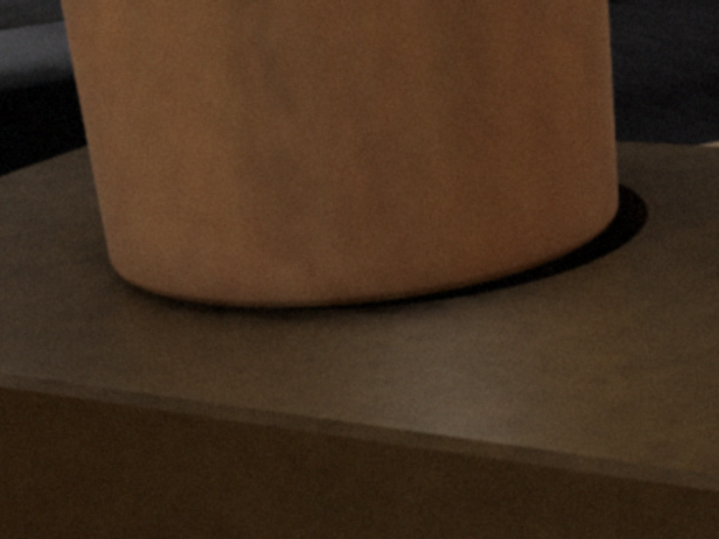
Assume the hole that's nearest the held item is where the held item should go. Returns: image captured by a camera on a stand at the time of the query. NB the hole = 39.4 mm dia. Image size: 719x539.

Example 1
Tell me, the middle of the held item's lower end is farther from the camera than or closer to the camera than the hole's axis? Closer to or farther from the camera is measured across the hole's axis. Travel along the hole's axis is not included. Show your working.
Leading end at [367, 229], hole at [393, 227]
Gap along the axis ≈ 0.5 mm
Pushed straight in, it lands at [367, 235]
Its miss has a component of 5.9 px closer to the camera
Scale that way ≈ 3.52 px/mm
Offset = 5.9 / 3.52 = 1.7 mm
Final answer: Closer
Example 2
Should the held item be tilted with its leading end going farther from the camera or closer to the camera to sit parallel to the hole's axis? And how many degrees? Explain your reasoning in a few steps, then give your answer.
If it were straight, the held item would be seen about 75° from end-on
It's seen about 75° from end-on
Its top leans 75 - 75 = 0°
Final answer: 0°
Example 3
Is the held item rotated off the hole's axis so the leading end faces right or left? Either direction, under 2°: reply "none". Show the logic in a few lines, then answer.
Leading end at [367, 229]
10 mm back along its center line: [350, 93]
If it were straight, that would be at [352, 93]
The difference has a component of 1.7 px left
At about 13.82 px/mm, that's 1.7 / 13.82 = 0.1 mm
Its top leans asin(0.1 / 10) = 1° that way, so its leading end points right
Final answer: none
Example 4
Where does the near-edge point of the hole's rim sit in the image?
[403, 305]
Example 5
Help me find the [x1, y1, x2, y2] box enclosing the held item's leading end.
[111, 165, 619, 310]
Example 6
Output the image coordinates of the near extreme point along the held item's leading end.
[373, 305]
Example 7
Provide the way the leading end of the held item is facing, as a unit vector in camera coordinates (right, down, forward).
[0.08, 0.88, 0.47]
